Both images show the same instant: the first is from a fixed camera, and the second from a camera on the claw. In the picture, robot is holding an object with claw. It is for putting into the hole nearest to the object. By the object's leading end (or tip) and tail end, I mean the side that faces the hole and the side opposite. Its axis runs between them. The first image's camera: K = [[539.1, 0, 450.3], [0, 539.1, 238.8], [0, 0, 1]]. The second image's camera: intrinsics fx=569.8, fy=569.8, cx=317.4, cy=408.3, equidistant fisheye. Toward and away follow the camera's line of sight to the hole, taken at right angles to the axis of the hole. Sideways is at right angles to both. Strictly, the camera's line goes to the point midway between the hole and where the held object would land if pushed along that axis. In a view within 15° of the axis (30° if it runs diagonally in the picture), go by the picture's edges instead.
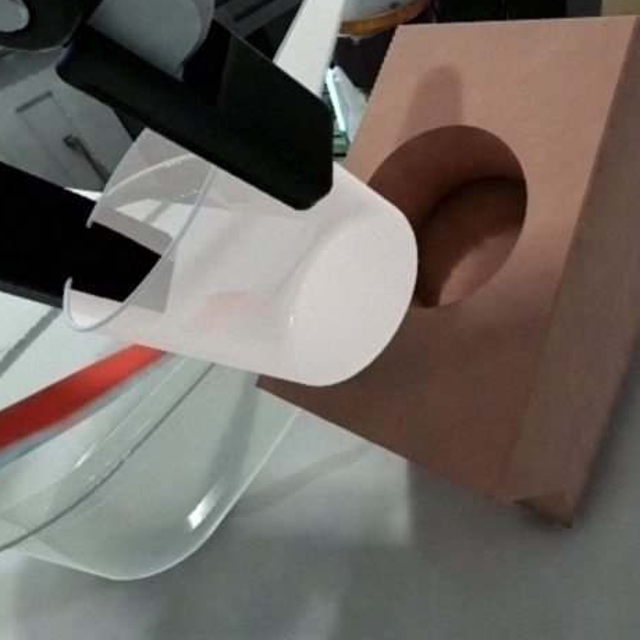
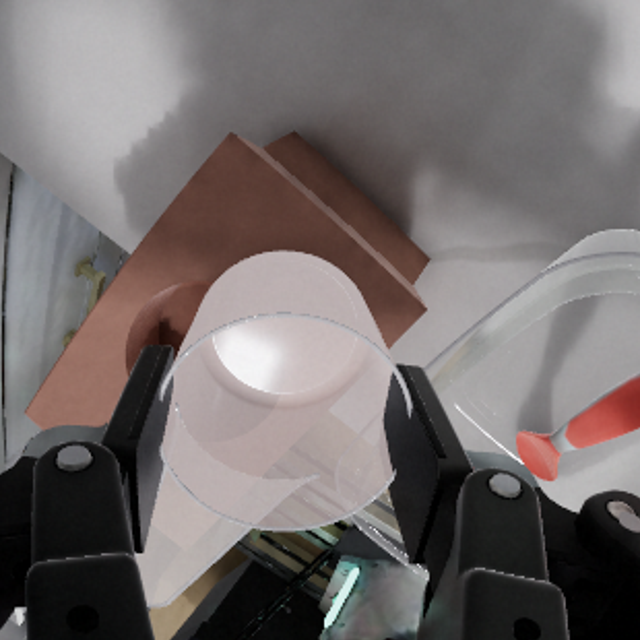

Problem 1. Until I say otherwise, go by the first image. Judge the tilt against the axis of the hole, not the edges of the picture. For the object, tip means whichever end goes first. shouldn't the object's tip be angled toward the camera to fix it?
no
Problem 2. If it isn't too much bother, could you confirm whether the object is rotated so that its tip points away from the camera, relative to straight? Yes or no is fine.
No
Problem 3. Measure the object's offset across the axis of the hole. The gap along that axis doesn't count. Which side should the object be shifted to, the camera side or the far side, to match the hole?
The camera side, 4 mm.
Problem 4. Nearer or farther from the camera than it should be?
farther
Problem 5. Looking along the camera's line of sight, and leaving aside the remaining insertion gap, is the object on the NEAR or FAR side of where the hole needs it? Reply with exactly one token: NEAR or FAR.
FAR
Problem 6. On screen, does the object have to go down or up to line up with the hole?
Up
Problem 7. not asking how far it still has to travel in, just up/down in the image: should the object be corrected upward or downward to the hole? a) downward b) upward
b
